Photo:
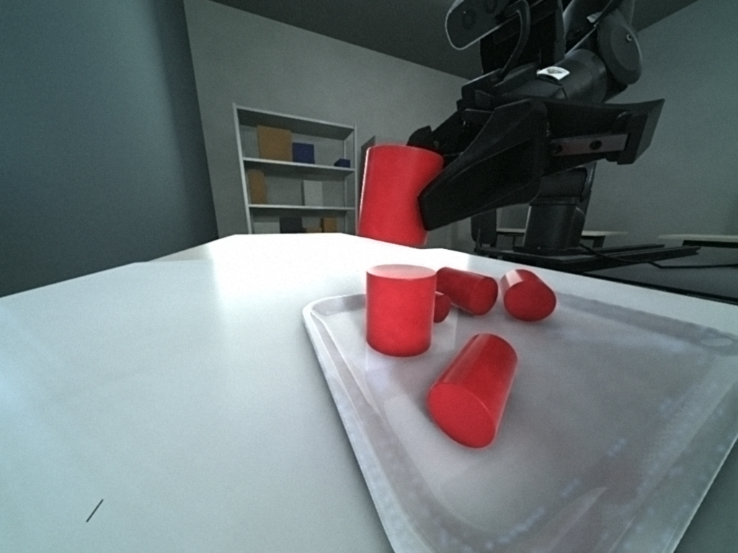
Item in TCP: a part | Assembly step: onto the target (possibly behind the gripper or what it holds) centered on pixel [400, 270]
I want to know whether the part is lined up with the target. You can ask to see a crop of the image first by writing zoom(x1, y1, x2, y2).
zoom(260, 100, 480, 320)
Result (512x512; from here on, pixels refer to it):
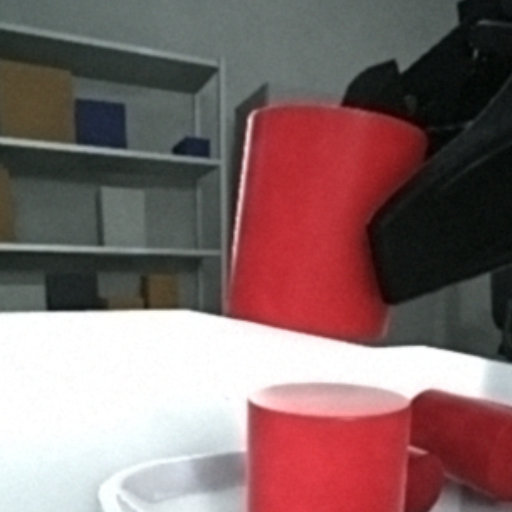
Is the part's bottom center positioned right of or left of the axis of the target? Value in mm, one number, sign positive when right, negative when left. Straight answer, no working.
-7.0
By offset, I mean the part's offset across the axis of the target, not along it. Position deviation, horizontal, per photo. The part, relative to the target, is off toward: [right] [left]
Left
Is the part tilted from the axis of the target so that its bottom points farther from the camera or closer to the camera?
farther
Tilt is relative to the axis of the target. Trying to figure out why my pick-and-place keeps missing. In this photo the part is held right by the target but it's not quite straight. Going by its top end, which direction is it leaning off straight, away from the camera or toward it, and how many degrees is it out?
Toward the camera, 3°
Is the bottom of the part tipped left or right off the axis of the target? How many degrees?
left, 8°
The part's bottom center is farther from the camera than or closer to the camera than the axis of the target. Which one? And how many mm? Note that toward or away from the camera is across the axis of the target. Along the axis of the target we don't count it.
farther, 7.6 mm
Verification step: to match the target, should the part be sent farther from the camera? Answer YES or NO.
NO
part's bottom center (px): (304, 322)
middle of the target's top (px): (327, 396)
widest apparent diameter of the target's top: 166 px
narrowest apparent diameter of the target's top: 35 px
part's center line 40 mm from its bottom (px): (330, 169)
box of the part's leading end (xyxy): [226, 308, 384, 340]
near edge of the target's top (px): (329, 416)
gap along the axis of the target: 19.6 mm
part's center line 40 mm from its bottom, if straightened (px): (309, 169)
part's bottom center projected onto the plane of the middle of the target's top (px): (302, 390)
